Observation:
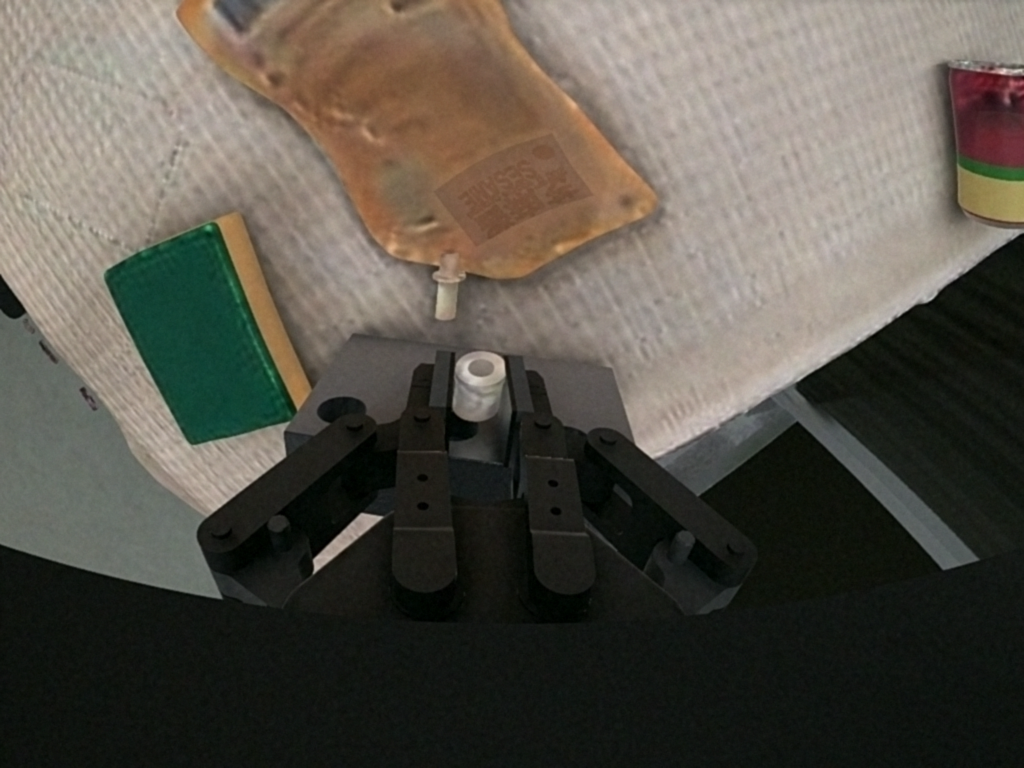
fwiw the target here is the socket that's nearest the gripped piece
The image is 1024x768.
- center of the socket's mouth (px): (453, 425)
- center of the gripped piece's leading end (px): (474, 407)
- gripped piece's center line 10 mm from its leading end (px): (477, 386)
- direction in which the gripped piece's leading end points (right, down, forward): [-0.16, 0.76, 0.63]
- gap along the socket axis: 6.2 mm
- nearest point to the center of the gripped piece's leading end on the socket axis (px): (454, 410)
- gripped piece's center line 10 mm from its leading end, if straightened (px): (477, 383)
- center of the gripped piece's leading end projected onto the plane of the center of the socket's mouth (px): (472, 422)
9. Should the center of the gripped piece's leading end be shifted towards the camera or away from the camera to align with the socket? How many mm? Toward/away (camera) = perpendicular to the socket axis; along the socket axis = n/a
3.4 mm towards
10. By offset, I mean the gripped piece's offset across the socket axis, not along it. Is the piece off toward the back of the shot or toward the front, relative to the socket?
Toward the back
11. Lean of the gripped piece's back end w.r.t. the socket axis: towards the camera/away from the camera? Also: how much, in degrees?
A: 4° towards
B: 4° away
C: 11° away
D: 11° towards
D
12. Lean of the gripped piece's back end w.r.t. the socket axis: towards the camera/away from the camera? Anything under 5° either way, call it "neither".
towards
